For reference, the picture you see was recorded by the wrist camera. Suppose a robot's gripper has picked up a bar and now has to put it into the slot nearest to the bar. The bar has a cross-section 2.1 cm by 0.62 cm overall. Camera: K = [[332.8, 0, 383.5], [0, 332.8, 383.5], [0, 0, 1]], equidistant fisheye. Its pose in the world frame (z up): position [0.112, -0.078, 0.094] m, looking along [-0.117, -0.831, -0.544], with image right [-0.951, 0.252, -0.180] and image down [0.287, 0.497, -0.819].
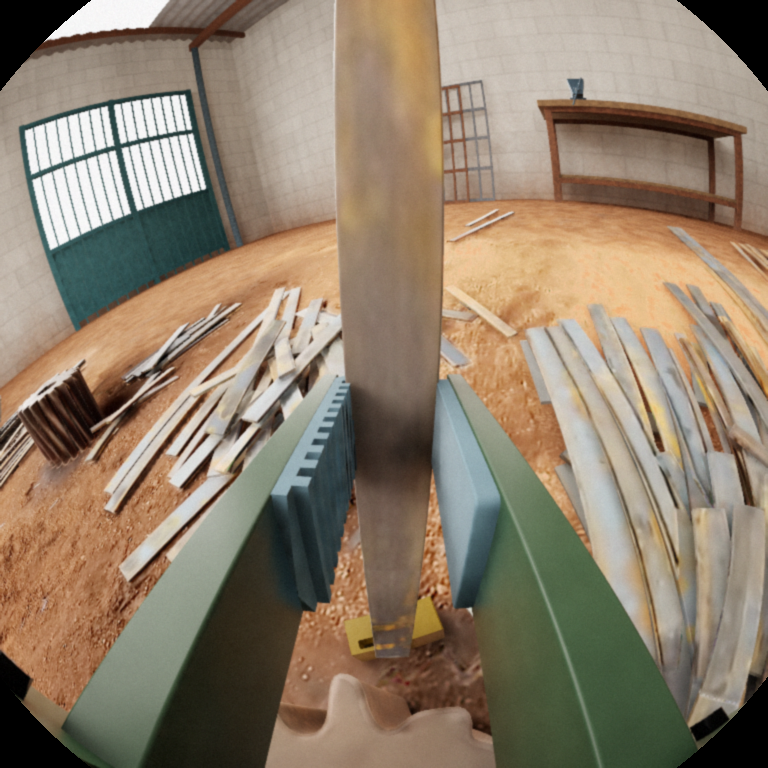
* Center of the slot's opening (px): (374, 641)
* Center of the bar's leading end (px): (392, 653)
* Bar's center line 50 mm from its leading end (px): (392, 626)
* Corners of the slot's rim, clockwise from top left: (357, 640), (388, 632), (391, 641), (360, 649)
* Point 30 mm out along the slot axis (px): (363, 631)
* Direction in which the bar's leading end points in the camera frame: [0.02, 0.90, 0.44]
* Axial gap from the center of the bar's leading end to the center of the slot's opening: 7.2 mm
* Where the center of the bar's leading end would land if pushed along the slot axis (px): (394, 655)
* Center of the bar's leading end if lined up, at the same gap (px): (372, 639)
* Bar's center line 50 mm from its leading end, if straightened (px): (376, 637)

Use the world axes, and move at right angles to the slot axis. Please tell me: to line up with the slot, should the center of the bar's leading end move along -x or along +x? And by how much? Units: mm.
+x, 9.9 mm

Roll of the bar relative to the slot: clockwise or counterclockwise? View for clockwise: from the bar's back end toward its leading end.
Clockwise

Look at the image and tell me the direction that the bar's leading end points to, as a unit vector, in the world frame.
[0.19, 0.08, -0.98]

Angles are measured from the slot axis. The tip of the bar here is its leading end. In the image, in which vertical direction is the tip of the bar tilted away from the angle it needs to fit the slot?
Down

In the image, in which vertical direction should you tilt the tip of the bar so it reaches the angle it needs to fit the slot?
Up

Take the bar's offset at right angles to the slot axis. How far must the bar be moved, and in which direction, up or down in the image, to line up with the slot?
10.6 mm up

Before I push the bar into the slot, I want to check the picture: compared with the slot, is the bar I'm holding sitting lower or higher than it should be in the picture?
lower

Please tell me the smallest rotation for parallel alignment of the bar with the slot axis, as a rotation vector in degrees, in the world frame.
[-5, 11, 0]

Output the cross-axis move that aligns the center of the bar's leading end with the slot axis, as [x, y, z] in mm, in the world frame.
[9.9, -13.6, 0.0]

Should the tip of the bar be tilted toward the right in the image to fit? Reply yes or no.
yes

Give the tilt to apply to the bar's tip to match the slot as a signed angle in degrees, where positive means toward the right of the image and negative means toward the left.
+9°
